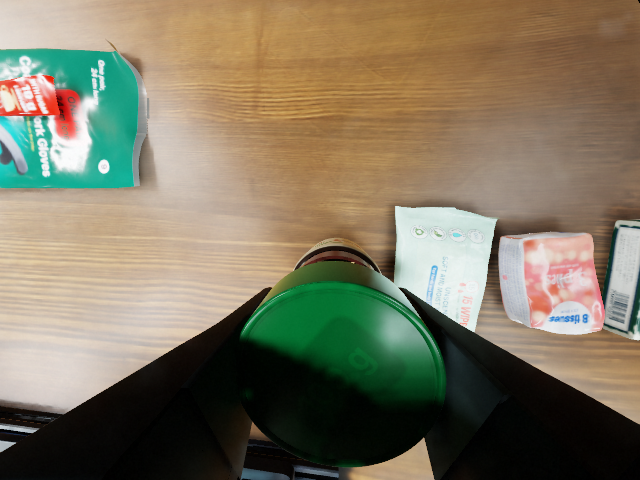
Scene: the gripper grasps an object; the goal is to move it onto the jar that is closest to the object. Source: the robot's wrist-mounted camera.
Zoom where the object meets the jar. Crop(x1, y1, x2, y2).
crop(240, 210, 480, 450)
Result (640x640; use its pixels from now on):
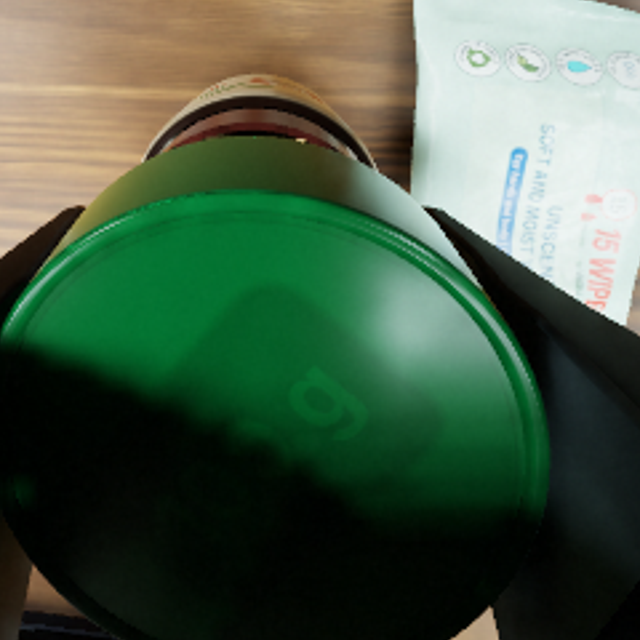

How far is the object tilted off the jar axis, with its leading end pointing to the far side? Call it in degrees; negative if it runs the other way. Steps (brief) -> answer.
If it were straight, the object would be seen about 33° from end-on
It's seen about 37° from end-on
Its tail end leans 37 - 33 = 4° to the far side, so its leading end points to the near side
Answer: -4

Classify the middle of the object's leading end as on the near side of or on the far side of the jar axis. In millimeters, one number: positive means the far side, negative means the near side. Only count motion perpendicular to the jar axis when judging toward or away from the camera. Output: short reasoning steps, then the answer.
Leading end at (253, 343), jar at (253, 257)
Gap along the axis ≈ 29.5 mm
Pushed straight on, it lands at (256, 258)
Its miss has a component of 1.1 px to the far side
Scale that way ≈ 4.47 px/mm
Offset = 1.1 / 4.47 = 0.2 mm
Answer: +0.2

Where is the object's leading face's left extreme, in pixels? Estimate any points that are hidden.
(46, 324)

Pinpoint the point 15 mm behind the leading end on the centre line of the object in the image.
(251, 423)

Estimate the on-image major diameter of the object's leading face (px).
434

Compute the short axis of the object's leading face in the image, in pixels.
385

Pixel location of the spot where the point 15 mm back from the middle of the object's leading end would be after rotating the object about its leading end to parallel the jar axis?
(250, 416)
